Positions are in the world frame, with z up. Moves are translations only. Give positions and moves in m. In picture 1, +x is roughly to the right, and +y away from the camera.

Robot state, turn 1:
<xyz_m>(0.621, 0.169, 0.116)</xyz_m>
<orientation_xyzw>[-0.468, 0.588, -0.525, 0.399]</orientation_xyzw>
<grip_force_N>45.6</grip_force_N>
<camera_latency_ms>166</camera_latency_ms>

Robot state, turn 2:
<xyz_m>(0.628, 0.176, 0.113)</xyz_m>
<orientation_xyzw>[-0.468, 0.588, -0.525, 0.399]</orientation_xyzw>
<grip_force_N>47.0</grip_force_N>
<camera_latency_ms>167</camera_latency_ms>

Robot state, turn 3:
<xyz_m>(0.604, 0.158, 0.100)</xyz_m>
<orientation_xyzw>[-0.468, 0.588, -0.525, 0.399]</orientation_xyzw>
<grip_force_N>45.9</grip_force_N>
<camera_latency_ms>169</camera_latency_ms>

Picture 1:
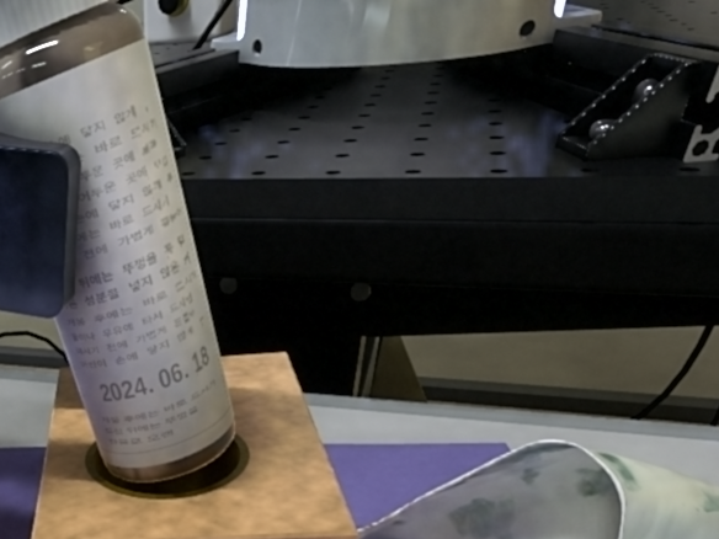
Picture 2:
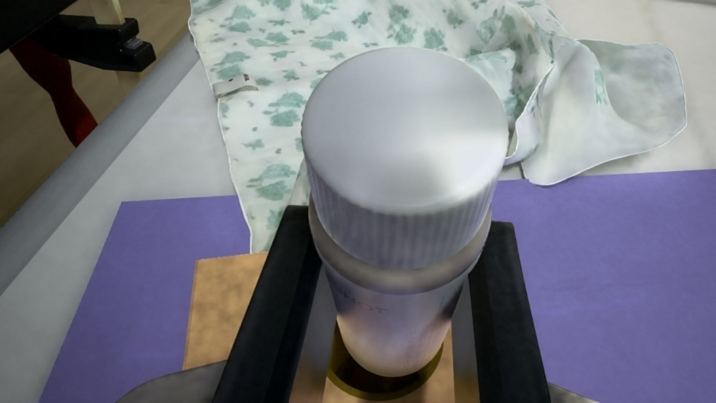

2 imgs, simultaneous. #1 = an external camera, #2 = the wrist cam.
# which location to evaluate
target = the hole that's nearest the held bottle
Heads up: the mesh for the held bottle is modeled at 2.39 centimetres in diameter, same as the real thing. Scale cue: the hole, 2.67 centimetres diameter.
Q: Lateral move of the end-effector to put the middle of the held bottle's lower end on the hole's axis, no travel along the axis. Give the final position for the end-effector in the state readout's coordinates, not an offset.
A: (0.603, 0.161, 0.100)
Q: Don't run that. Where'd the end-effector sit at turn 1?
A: (0.621, 0.169, 0.116)
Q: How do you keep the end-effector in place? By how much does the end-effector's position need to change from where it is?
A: (0.000, 0.000, 0.000)
